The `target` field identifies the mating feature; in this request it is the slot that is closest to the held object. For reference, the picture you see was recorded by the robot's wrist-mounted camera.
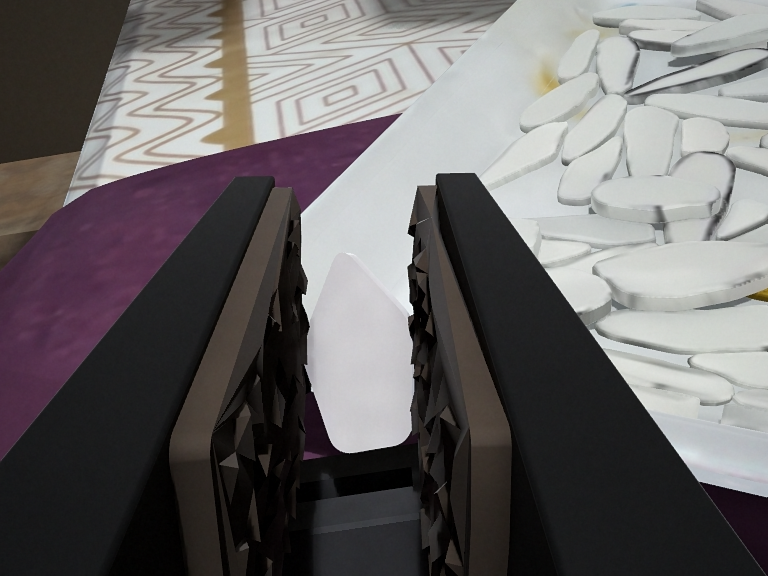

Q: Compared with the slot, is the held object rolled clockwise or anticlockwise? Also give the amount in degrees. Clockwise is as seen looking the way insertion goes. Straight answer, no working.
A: Clockwise, 8°
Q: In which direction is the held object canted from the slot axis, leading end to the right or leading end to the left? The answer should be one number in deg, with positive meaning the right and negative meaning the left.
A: -1
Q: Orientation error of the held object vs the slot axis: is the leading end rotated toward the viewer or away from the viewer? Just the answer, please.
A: Toward
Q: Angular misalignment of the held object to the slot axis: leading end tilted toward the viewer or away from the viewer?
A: Toward
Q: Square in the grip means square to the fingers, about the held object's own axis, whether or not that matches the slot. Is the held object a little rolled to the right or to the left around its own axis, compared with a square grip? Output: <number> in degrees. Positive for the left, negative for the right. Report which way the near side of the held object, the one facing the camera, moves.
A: +10
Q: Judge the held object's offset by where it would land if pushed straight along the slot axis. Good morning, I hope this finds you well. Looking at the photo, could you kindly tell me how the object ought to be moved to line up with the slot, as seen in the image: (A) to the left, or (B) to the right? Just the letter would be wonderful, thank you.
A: A
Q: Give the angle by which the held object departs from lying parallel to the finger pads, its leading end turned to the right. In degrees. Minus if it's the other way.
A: +7
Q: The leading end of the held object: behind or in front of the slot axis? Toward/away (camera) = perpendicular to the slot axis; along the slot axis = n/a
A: In front
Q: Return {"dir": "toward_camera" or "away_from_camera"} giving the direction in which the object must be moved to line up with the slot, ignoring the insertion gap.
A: {"dir": "away_from_camera"}
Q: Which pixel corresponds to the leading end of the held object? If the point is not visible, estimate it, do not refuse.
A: (375, 446)
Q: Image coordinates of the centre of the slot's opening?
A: (351, 485)
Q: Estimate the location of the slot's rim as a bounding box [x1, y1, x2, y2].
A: [286, 466, 413, 504]
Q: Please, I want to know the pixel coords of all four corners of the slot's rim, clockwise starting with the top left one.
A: (293, 484), (411, 466), (413, 486), (286, 504)
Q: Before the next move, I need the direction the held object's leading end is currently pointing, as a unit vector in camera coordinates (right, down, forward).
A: [0.14, 0.99, 0.00]
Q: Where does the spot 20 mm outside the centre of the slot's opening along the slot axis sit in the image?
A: (322, 313)
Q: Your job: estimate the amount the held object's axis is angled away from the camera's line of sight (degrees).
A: 79°
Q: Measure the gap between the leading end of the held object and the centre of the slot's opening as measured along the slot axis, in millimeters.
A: 5 mm
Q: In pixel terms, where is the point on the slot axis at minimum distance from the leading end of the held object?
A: (343, 441)
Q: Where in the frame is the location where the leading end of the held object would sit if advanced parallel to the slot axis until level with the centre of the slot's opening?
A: (382, 491)
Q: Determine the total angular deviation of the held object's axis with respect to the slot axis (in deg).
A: 7°
